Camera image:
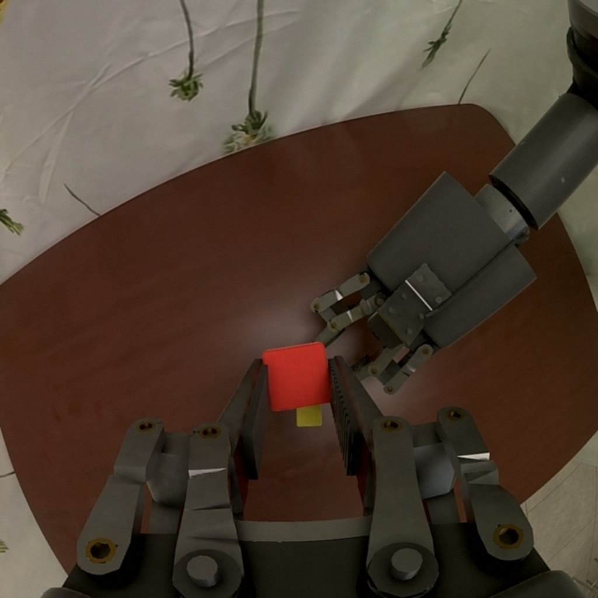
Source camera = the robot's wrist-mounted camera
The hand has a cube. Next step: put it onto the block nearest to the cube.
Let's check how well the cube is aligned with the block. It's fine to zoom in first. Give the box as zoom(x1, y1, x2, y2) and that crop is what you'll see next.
zoom(200, 280, 380, 460)
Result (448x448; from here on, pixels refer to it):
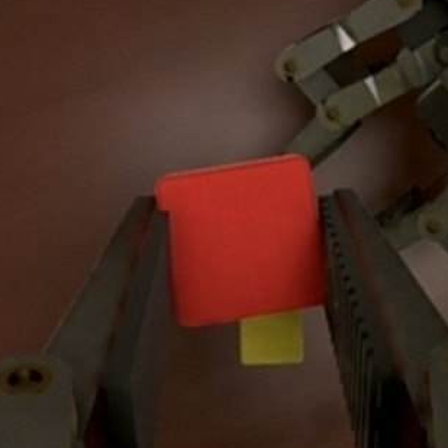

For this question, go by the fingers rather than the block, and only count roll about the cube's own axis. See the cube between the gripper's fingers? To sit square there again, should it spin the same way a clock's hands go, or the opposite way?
It should spin the same way as a clock's hands, by 7.2°.

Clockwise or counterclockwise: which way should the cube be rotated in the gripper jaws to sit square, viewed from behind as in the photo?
Clockwise

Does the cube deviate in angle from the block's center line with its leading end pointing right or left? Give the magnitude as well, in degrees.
left, 0.8°

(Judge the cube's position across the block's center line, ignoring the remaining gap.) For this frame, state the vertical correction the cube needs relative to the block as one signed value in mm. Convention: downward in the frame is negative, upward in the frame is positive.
-14.9 mm

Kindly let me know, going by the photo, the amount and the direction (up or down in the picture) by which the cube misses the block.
Up, 14.9 mm

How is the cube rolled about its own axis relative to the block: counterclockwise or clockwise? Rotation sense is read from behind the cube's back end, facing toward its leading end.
counterclockwise

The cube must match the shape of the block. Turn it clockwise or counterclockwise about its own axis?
clockwise

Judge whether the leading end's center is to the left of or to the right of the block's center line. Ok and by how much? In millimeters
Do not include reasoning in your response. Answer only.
left, 5.8 mm

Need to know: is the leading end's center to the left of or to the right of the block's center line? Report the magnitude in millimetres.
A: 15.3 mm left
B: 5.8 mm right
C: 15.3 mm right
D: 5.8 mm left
D
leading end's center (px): (243, 233)
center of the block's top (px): (270, 301)
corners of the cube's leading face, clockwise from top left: (161, 175), (301, 152), (323, 289), (185, 311)
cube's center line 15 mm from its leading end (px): (242, 243)
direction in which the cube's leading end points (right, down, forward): [0.00, 0.13, 0.99]
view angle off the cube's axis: 7.1°

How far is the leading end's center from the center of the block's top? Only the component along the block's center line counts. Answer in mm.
Unclear from nearly end-on: about 0 to 16 mm. A side view would settle it.
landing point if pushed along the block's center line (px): (243, 233)
